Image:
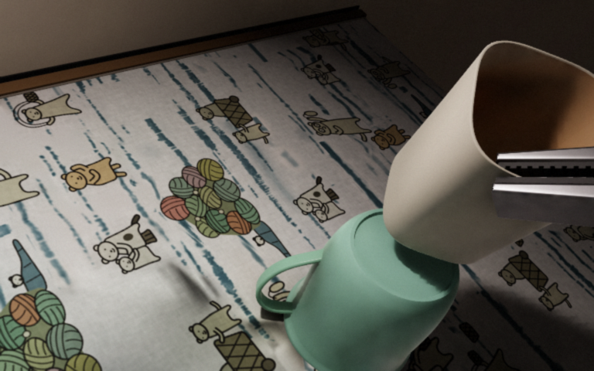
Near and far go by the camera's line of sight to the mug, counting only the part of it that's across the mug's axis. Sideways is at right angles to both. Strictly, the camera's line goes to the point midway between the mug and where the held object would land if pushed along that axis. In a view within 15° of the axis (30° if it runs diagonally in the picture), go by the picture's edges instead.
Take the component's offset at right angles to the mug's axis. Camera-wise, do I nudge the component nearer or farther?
nearer
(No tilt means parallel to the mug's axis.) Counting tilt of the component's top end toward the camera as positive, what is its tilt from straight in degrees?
16°
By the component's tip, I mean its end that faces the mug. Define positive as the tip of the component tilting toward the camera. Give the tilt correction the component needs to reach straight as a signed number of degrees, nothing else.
16
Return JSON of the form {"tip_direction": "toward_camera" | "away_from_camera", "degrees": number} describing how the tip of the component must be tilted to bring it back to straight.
{"tip_direction": "toward_camera", "degrees": 16}
